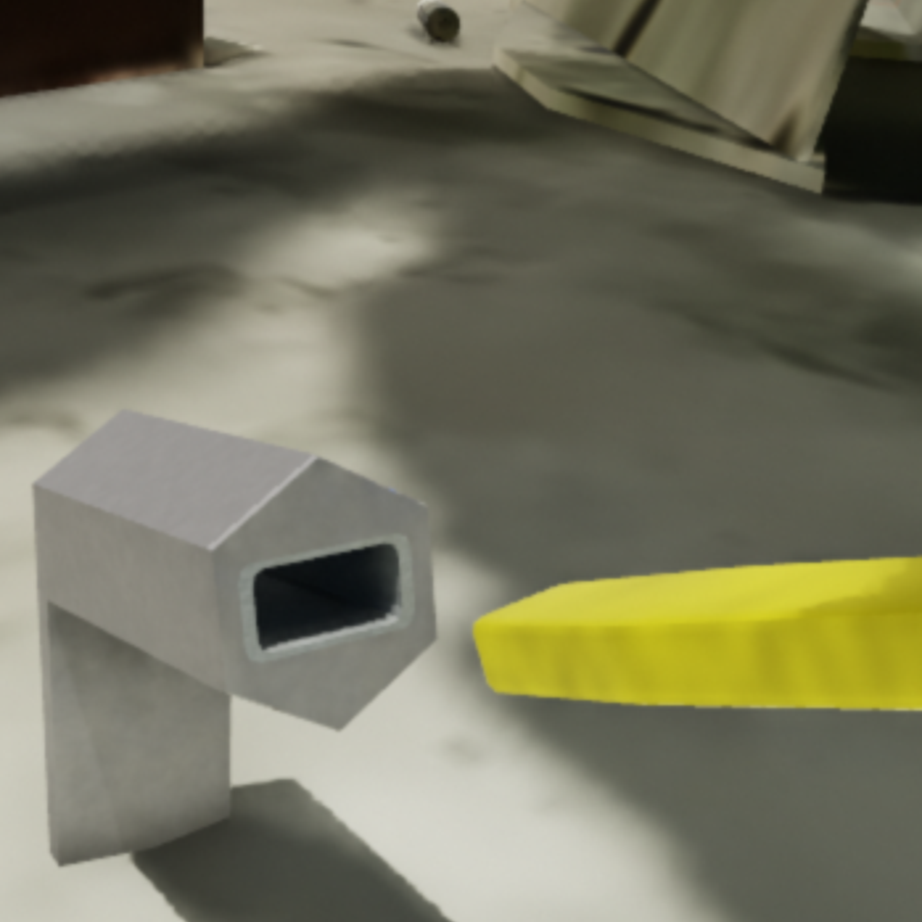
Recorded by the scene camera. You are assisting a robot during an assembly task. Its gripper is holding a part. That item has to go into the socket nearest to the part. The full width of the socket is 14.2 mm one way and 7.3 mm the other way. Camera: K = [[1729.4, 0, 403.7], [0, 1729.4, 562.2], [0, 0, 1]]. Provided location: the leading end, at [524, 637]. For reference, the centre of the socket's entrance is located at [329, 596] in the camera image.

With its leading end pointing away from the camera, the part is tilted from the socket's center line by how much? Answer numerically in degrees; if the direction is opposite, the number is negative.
5
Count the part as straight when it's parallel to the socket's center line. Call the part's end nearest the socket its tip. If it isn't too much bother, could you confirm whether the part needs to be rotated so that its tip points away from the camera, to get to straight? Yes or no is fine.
No
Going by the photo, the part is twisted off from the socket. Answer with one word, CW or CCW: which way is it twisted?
CCW
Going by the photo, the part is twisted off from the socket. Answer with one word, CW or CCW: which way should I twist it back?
CW
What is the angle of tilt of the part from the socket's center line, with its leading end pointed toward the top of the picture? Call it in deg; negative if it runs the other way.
-11
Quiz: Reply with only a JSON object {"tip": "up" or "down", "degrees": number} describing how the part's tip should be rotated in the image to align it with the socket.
{"tip": "up", "degrees": 11}
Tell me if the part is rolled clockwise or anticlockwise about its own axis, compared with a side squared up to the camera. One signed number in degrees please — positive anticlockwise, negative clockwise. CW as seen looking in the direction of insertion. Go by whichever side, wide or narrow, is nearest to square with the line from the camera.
18
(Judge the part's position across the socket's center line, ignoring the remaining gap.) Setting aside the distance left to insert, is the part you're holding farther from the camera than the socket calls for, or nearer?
Farther
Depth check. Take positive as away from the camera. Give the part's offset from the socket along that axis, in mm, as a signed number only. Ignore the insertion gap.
+5.0
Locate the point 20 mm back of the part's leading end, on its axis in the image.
[692, 634]
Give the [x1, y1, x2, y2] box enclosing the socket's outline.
[251, 540, 403, 655]
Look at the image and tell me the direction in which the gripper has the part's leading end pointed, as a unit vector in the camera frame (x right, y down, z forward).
[-0.50, 0.05, 0.86]
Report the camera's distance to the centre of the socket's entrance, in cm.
14.8 cm
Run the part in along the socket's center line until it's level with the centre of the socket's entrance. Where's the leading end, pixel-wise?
[384, 588]
